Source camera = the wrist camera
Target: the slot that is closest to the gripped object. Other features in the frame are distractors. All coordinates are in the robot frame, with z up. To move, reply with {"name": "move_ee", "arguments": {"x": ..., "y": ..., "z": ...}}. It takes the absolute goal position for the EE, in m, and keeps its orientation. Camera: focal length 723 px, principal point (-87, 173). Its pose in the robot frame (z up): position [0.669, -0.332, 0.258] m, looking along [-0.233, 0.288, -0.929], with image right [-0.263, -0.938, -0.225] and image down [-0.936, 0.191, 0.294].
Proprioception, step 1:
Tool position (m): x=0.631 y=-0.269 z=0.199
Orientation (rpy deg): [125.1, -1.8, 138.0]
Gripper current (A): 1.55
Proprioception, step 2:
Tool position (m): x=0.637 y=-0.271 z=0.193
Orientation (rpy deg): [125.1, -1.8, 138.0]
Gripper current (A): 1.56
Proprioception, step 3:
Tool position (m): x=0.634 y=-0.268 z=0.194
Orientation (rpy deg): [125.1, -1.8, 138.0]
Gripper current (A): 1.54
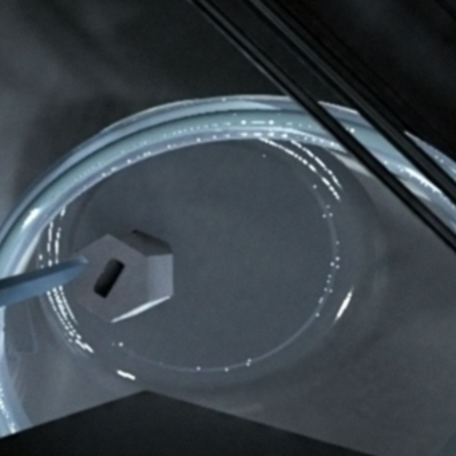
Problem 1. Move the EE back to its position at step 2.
{"name": "move_ee", "arguments": {"x": 0.637, "y": -0.271, "z": 0.193}}
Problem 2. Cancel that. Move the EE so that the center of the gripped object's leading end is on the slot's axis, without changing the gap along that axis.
{"name": "move_ee", "arguments": {"x": 0.630, "y": -0.268, "z": 0.196}}
